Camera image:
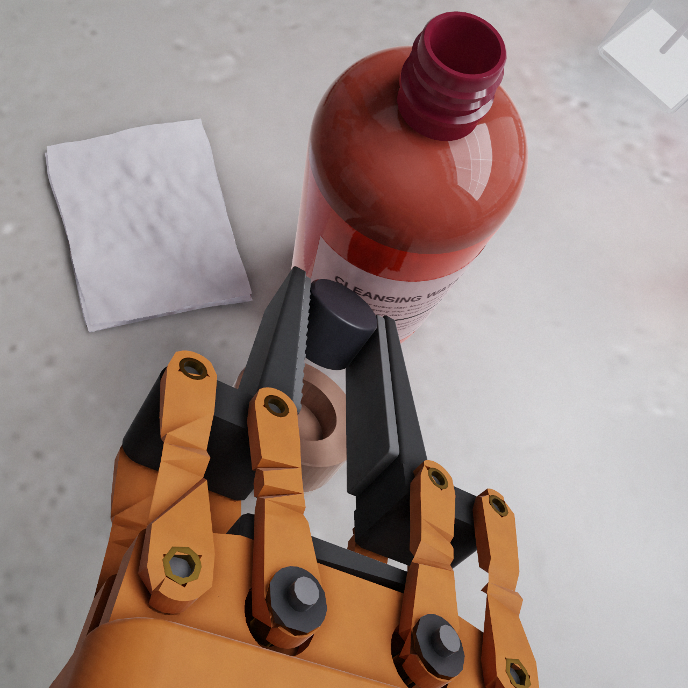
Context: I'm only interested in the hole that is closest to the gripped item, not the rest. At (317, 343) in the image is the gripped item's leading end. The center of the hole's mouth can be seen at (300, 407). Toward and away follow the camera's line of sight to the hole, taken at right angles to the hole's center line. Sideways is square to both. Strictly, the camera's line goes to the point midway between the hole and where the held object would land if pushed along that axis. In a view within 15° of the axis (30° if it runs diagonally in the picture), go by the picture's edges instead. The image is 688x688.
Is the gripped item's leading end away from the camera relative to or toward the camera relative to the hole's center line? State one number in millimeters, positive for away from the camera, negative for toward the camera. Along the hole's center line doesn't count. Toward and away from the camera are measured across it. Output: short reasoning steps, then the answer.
Leading end at (317, 343), hole at (300, 407)
Gap along the axis ≈ 26.1 mm
Pushed straight in, it lands at (284, 392)
Its miss has a component of 2.8 px away from the camera
Scale that way ≈ 1.81 px/mm
Offset = 2.8 / 1.81 = 1.5 mm
So: 1.5
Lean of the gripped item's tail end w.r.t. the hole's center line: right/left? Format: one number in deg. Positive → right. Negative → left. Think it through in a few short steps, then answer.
Leading end at (317, 343)
10 mm back along its center line: (332, 322)
If it were straight, that would be at (330, 323)
The difference has a component of 0.6 px right
At about 3.01 px/mm, that's 0.6 / 3.01 = 0.2 mm
Its tail end leans asin(0.2 / 10) = 1° that way, so its leading end points left
So: 1
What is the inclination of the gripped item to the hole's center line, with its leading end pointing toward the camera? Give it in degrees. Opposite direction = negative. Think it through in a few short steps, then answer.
Leading end at (317, 343)
10 mm back along its center line: (332, 322)
If it were straight, that would be at (330, 323)
The difference has a component of 2.2 px away from the camera
At about 1.6 px/mm, that's 2.2 / 1.6 = 1.4 mm
Its tail end leans asin(1.4 / 10) = 8° that way, so its leading end points toward the camera
So: 8
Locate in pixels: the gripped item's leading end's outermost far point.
(326, 330)
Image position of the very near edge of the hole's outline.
(284, 431)
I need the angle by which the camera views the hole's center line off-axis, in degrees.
49
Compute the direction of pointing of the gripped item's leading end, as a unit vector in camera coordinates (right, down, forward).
[-0.54, 0.73, 0.43]
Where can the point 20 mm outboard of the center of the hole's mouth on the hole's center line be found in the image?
(326, 371)
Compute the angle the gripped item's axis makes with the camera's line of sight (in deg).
63
